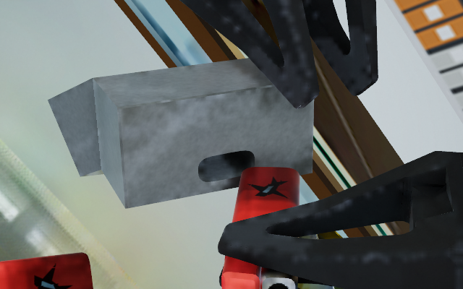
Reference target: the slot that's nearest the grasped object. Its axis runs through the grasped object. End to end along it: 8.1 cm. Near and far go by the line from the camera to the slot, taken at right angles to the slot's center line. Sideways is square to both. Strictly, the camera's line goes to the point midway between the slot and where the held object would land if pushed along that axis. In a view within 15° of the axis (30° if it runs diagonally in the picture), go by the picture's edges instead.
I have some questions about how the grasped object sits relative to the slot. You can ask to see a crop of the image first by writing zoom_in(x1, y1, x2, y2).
zoom_in(130, 30, 370, 270)
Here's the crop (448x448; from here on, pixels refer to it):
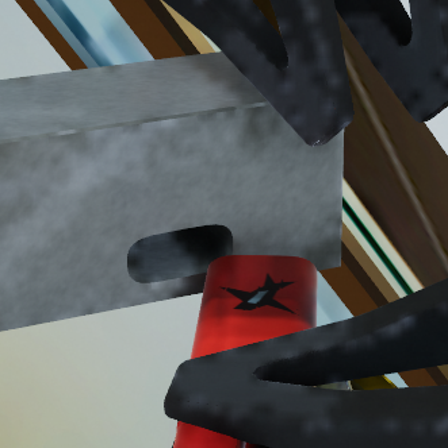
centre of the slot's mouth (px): (180, 253)
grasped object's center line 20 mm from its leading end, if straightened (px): (304, 310)
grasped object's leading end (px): (262, 273)
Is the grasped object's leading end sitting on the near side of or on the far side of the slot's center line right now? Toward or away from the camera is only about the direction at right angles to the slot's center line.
far side
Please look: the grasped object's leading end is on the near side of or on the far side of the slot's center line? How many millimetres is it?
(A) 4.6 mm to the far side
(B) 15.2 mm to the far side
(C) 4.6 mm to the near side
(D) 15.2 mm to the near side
B
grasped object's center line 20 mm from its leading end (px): (258, 315)
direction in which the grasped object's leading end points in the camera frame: [0.09, -0.38, 0.92]
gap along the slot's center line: 5.1 mm
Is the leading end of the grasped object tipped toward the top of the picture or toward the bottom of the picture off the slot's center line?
up
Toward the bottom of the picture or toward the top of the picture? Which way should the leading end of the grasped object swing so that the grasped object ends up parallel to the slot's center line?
down
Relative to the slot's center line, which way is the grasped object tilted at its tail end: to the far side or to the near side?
near side
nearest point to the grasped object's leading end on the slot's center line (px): (190, 262)
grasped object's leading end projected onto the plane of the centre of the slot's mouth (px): (252, 264)
